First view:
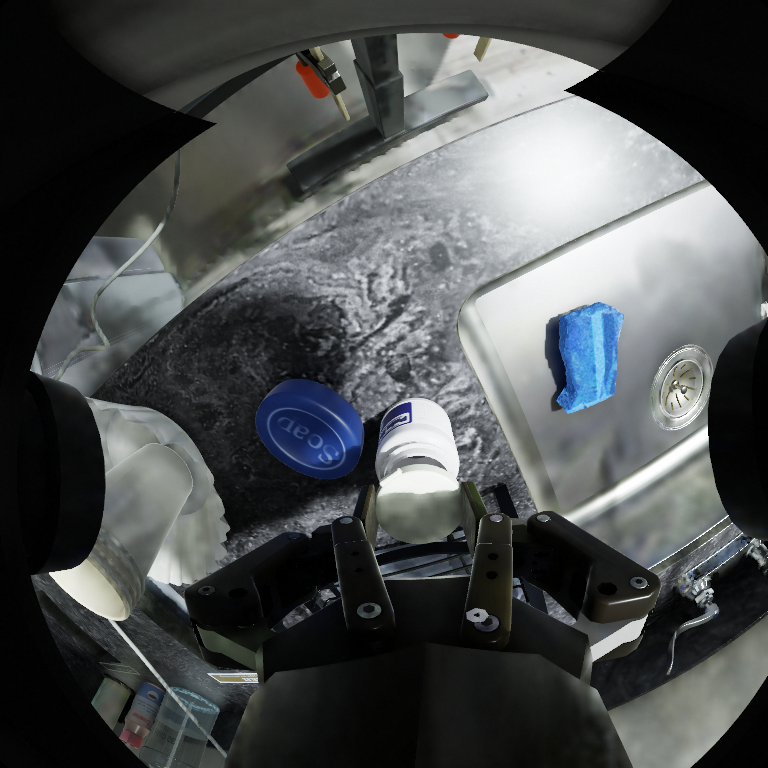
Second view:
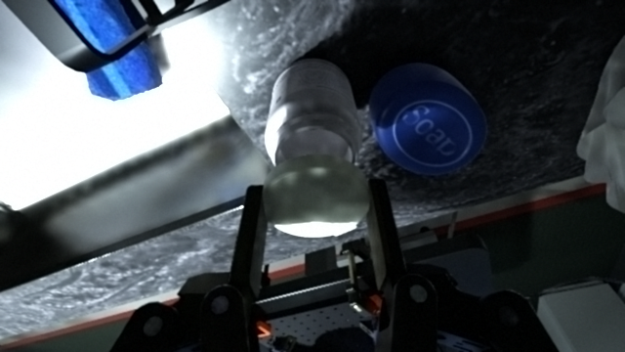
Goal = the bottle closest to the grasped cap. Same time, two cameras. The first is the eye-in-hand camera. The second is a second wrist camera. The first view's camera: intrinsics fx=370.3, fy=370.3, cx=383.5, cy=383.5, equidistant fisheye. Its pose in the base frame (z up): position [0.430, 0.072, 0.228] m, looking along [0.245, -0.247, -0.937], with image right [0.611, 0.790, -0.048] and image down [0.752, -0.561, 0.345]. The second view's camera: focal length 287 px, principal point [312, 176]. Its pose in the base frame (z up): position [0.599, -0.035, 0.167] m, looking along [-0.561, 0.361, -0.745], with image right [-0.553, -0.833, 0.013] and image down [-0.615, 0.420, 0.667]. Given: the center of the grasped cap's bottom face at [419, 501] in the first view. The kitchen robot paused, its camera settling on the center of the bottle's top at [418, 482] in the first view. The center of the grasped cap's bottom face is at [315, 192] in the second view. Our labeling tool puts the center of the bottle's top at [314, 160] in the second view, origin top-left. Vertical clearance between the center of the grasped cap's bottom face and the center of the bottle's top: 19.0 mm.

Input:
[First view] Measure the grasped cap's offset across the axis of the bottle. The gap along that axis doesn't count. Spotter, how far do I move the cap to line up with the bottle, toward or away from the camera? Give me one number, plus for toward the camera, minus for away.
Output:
-2 mm
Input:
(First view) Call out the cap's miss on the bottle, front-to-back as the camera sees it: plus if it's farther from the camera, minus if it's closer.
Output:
-2 mm
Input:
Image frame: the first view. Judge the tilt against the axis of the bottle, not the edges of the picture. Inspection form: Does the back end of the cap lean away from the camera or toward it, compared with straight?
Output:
The back end leans 4° toward the camera.
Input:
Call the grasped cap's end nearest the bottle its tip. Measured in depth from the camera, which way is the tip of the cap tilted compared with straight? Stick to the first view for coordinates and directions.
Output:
Away from the camera
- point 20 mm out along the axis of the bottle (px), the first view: [419, 505]
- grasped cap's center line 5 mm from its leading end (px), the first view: [419, 507]
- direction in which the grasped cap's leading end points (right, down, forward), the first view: [0.07, -0.28, 0.96]
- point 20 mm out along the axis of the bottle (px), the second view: [315, 191]
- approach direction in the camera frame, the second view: [-0.01, -0.67, 0.74]
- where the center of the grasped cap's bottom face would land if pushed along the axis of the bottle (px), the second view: [314, 163]
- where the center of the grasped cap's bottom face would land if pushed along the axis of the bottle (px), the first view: [418, 480]
